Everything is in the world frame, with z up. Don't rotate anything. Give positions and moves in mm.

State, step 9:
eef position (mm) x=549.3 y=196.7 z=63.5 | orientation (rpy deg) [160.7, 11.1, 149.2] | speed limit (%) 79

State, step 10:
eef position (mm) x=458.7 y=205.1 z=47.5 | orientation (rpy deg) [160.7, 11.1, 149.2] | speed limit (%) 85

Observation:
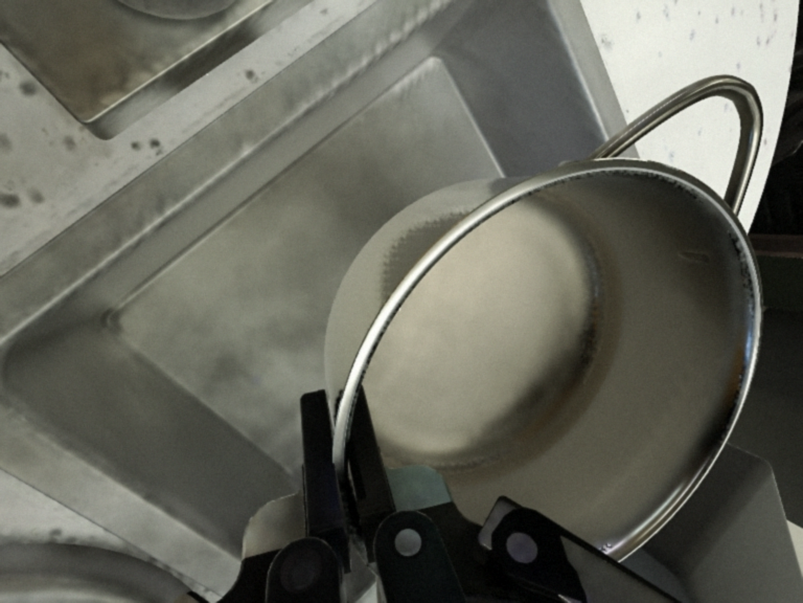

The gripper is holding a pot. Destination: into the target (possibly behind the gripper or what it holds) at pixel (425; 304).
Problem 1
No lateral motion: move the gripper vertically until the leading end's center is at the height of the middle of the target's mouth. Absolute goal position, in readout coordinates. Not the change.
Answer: x=458.7 y=205.1 z=39.2
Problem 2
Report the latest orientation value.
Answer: [160.7, 11.1, 149.2]
